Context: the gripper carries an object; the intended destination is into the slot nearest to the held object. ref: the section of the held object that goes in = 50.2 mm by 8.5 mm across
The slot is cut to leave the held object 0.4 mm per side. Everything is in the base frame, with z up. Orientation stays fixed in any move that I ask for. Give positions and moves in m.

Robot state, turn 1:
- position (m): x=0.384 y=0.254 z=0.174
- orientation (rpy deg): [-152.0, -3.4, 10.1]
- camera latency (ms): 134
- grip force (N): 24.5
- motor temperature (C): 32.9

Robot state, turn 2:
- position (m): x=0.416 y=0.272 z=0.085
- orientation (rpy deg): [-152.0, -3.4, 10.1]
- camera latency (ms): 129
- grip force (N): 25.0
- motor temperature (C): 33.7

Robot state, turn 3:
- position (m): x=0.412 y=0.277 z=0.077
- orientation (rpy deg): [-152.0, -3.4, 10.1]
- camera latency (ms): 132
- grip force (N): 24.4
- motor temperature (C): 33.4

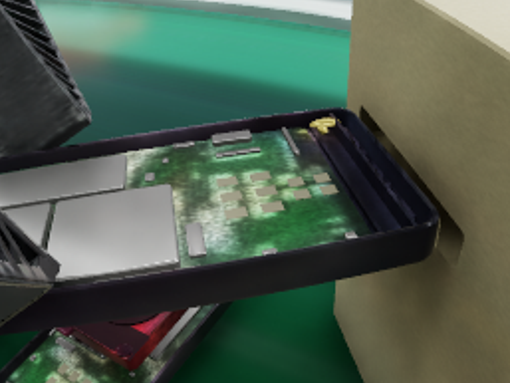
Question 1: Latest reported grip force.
24.4 N
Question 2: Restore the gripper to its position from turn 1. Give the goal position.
x=0.384 y=0.254 z=0.174
